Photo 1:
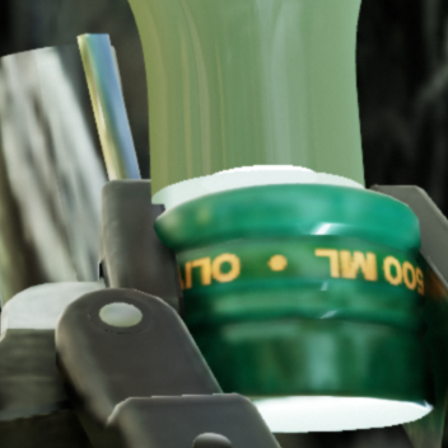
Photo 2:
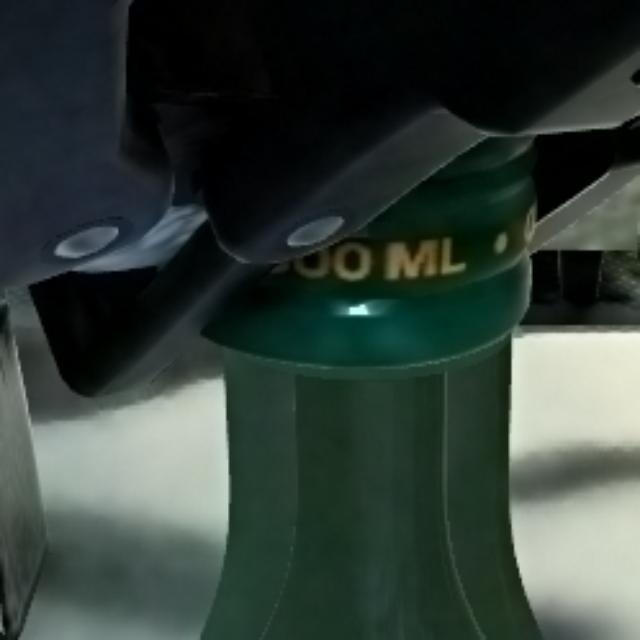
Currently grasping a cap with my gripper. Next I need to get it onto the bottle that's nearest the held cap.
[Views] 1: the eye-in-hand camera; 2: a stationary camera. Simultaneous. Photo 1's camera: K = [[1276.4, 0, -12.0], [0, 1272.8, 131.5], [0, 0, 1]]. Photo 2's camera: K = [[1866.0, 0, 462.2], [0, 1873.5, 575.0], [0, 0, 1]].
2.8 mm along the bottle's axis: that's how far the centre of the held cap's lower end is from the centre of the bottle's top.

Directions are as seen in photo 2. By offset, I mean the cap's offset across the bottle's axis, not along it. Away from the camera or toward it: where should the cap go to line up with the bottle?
Away from it
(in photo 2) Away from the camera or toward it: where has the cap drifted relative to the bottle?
Toward it
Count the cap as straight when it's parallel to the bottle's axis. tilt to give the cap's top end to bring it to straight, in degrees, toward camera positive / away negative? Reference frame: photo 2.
-1.8°
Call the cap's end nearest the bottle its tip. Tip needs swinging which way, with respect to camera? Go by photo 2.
Toward the camera.
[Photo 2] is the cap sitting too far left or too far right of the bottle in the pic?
too far left
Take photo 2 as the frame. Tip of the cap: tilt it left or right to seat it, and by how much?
Right by 2.3°
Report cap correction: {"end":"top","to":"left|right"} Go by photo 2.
{"end":"top","to":"left"}
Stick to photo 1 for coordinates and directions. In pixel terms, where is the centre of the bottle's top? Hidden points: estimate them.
(256, 198)
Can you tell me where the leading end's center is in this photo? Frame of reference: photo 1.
(281, 219)
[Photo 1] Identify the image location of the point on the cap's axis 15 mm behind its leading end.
(288, 344)
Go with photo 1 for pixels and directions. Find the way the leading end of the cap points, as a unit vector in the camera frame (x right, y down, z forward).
[0.02, -0.94, 0.35]
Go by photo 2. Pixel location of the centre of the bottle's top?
(368, 328)
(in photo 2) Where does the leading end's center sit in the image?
(346, 305)
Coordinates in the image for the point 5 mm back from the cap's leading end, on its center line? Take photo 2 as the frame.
(347, 248)
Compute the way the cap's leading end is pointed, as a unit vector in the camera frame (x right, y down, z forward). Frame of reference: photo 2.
[-0.05, 0.88, 0.48]
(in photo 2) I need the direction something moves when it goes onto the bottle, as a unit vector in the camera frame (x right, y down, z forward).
[-0.01, 0.89, 0.45]
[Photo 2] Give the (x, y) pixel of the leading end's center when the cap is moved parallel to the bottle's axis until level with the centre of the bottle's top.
(346, 336)
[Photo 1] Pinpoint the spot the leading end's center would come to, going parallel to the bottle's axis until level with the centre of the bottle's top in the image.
(279, 197)
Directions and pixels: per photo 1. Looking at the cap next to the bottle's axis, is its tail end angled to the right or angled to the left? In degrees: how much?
Left, 0.2°
